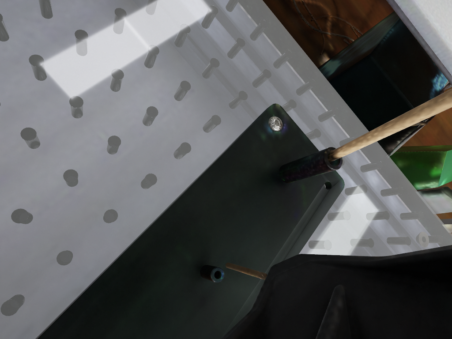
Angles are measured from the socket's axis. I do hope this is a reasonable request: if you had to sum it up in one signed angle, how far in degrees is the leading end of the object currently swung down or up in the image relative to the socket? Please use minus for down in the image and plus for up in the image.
+3°
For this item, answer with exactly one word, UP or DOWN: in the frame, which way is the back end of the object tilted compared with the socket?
DOWN
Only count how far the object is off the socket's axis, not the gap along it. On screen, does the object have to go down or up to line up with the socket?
Down
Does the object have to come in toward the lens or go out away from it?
in
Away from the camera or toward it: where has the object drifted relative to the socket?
Away from it
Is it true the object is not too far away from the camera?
No
